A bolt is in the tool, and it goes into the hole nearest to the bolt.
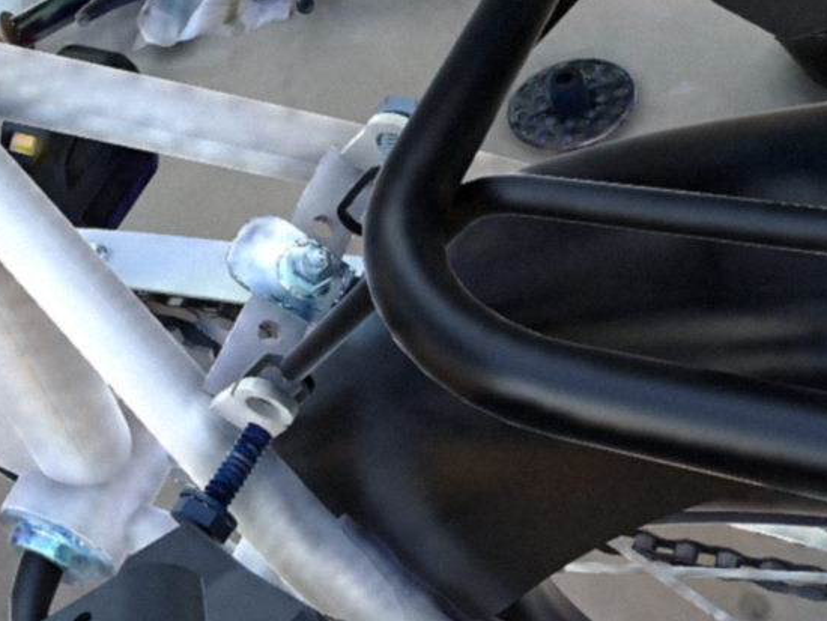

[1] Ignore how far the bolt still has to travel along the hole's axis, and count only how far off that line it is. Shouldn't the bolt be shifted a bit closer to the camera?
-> Yes
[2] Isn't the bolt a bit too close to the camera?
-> No
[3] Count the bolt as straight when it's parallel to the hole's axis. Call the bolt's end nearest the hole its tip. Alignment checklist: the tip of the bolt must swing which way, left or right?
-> left
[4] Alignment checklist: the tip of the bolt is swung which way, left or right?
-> right
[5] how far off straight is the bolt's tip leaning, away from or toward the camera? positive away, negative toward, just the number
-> -5°
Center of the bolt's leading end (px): [260, 431]
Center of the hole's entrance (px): [263, 408]
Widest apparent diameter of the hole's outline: 39 px
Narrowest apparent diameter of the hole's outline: 16 px
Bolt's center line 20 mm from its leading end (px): [201, 521]
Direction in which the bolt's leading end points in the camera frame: [0.53, -0.75, 0.40]
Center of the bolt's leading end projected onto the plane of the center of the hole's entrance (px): [268, 415]
